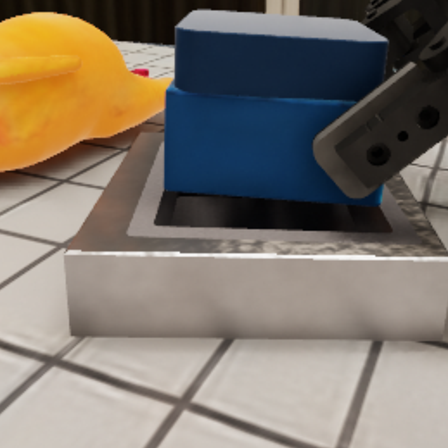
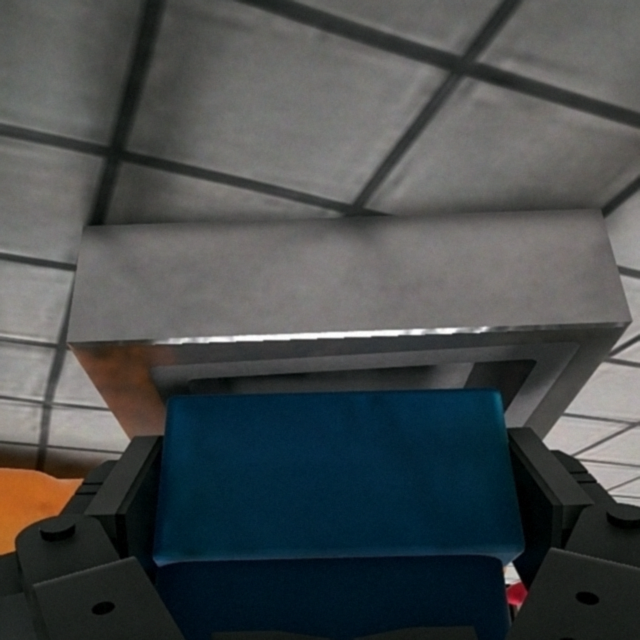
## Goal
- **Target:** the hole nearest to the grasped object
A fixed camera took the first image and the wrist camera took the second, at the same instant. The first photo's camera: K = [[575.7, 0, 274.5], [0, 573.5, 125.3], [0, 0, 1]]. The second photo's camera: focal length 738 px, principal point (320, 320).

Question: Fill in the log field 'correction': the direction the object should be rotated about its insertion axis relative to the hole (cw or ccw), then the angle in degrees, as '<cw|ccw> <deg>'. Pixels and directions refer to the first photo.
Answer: ccw 2
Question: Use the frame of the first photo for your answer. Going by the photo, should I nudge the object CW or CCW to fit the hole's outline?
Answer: Nudge it 2° CCW.
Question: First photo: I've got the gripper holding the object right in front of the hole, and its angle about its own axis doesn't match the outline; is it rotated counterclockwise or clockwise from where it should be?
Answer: It's rotated 2° clockwise from where it should be.
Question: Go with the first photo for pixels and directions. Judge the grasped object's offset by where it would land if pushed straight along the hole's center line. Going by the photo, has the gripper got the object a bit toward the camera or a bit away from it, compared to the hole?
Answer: A bit away from the camera, 6.7 mm.
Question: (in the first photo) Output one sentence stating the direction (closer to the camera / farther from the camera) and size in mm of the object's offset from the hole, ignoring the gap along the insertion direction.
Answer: The object is 6.7 mm farther from the camera.
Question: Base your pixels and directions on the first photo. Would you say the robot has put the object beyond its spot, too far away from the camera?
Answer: Yes
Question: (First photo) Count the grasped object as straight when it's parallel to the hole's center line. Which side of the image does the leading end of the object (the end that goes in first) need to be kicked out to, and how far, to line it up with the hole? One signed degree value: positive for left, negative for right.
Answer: -2°
